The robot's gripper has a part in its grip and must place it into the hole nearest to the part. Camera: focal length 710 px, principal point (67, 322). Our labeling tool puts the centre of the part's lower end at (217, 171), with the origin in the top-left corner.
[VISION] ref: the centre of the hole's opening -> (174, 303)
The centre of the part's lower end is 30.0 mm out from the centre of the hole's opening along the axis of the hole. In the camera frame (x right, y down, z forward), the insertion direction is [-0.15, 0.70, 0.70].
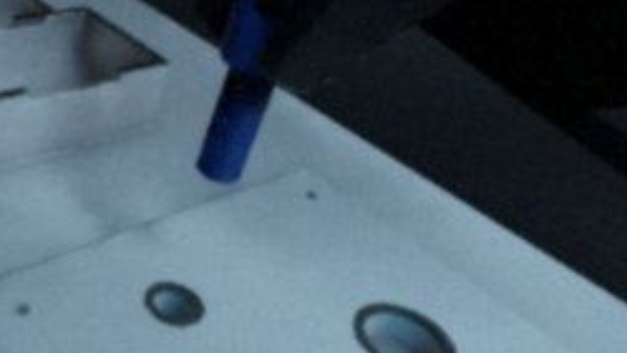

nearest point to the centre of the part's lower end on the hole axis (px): (216, 180)

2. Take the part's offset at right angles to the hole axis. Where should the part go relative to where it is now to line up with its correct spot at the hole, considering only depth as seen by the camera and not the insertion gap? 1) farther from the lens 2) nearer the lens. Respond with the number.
2

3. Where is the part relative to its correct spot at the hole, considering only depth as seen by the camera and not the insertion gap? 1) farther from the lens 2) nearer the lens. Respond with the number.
1
